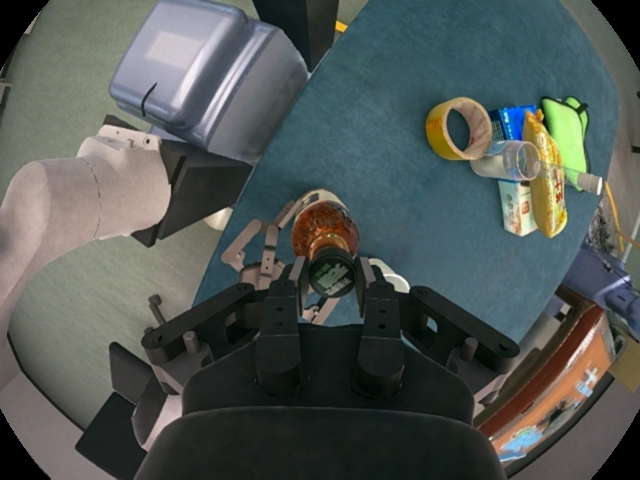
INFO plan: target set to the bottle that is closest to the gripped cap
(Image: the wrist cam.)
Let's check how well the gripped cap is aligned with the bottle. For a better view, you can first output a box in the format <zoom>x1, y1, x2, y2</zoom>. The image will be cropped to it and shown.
<zoom>280, 200, 380, 300</zoom>
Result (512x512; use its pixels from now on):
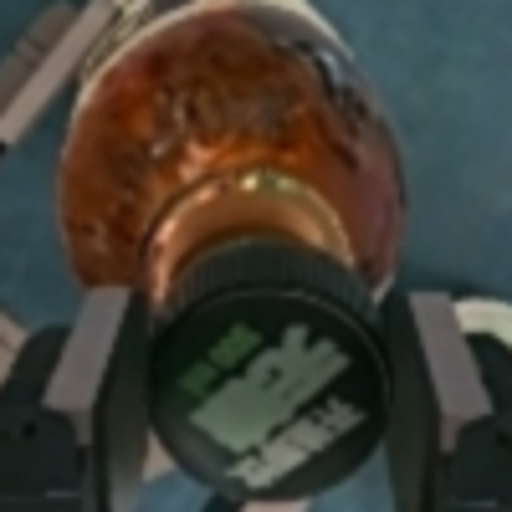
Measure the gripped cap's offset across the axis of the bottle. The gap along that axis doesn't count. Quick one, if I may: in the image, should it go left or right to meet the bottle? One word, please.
left
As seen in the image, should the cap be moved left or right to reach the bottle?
Left
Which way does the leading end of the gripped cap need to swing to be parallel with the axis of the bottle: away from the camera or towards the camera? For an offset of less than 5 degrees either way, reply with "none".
none
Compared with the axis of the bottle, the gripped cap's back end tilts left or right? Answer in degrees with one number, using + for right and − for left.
-3.8
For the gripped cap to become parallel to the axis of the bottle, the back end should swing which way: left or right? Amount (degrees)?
right, 3.8 degrees
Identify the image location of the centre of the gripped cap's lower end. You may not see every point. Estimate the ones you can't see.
(268, 346)
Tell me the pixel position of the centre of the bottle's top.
(250, 306)
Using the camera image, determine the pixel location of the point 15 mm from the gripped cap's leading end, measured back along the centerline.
(266, 395)
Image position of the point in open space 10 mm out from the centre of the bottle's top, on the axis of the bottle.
(253, 332)
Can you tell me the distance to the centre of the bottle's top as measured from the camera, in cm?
18.1 cm
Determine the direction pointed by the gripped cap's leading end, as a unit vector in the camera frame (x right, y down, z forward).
[0.06, -0.29, 0.95]
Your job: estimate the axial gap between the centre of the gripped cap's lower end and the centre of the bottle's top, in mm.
14.3 mm
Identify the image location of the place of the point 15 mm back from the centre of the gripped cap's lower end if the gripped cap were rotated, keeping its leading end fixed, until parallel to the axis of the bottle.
(274, 393)
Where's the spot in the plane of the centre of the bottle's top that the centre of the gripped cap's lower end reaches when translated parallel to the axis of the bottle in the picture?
(262, 307)
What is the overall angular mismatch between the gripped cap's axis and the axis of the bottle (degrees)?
3.8 degrees
